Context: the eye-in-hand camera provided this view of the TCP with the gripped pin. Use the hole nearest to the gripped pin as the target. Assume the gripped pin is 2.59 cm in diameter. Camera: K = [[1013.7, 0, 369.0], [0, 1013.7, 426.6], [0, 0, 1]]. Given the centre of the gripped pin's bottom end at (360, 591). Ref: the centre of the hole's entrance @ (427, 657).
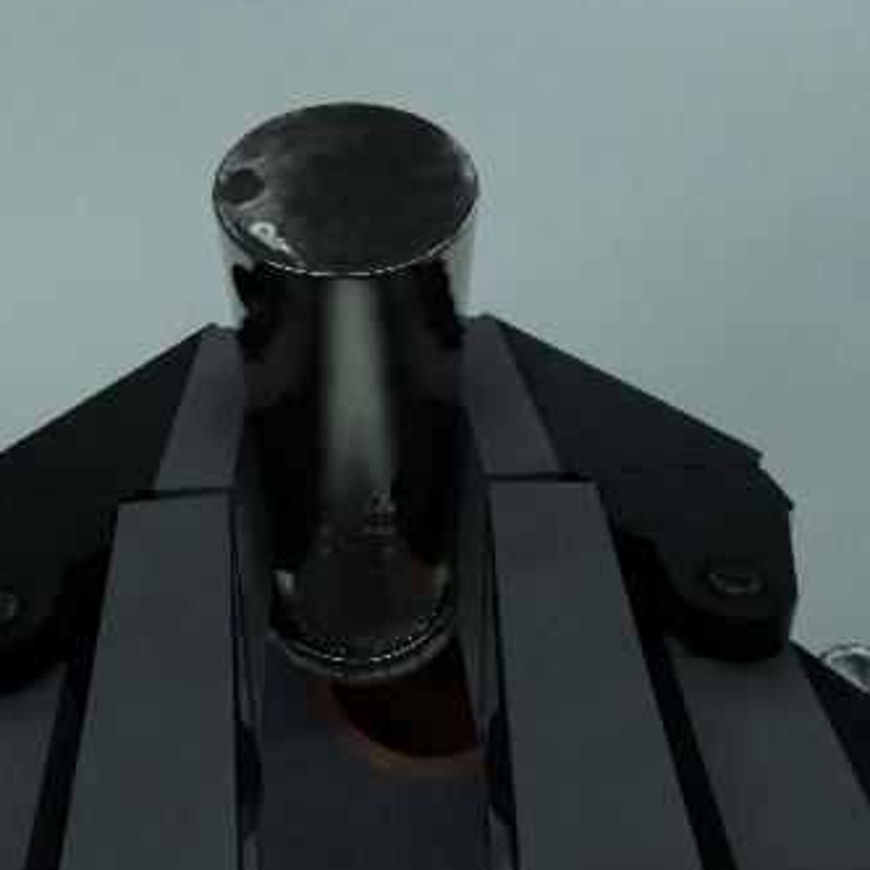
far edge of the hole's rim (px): (428, 568)
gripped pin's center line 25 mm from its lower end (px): (356, 479)
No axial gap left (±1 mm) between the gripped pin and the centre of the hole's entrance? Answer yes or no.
no
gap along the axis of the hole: 14.7 mm
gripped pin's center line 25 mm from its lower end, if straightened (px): (357, 478)
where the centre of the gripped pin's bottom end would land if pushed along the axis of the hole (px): (362, 642)
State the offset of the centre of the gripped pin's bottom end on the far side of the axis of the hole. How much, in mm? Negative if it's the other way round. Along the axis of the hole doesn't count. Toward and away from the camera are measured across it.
1.9
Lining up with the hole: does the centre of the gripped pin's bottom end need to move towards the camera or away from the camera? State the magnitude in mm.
1.9 mm towards
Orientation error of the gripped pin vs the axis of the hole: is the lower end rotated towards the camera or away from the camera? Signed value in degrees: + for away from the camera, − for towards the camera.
0
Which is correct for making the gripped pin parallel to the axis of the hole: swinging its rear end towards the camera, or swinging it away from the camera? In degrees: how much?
0 degrees
